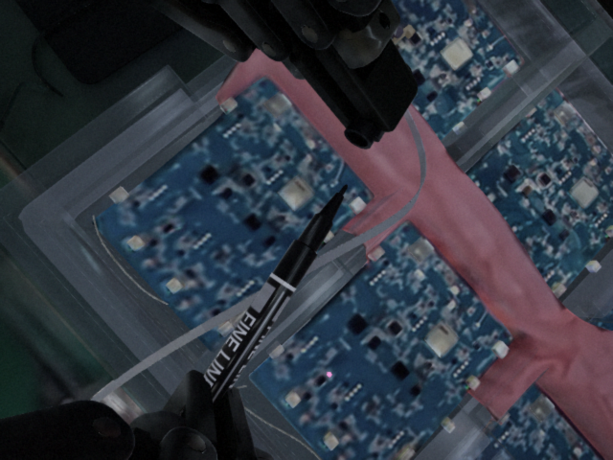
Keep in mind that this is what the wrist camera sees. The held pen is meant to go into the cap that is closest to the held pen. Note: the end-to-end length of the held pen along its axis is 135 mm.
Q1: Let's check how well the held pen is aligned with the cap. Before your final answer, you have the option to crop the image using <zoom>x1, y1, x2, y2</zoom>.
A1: <zoom>280, 120, 430, 270</zoom>
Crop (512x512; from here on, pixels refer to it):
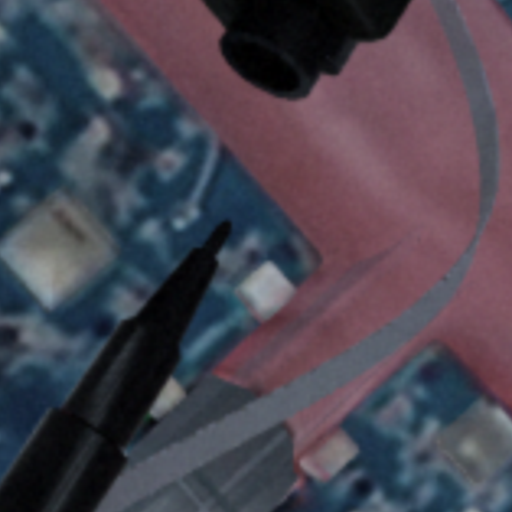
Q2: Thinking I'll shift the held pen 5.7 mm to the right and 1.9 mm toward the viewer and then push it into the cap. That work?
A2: Not yet. That move goes the wrong way. Shift the held pen 5.7 mm to the left and 1.9 mm toward the viewer. Then guide it straight in.
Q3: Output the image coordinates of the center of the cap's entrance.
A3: (265, 66)
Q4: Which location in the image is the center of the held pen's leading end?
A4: (229, 221)
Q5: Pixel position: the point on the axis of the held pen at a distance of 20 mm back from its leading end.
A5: (124, 380)
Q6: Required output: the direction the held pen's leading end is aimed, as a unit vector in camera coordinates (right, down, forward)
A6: [0.55, -0.82, 0.14]
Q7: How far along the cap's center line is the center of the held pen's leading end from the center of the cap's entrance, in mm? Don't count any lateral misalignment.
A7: 15.6 mm
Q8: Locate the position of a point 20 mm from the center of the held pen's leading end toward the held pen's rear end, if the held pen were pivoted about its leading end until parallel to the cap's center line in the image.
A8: (126, 381)
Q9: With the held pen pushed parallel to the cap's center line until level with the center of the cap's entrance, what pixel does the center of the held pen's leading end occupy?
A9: (305, 101)
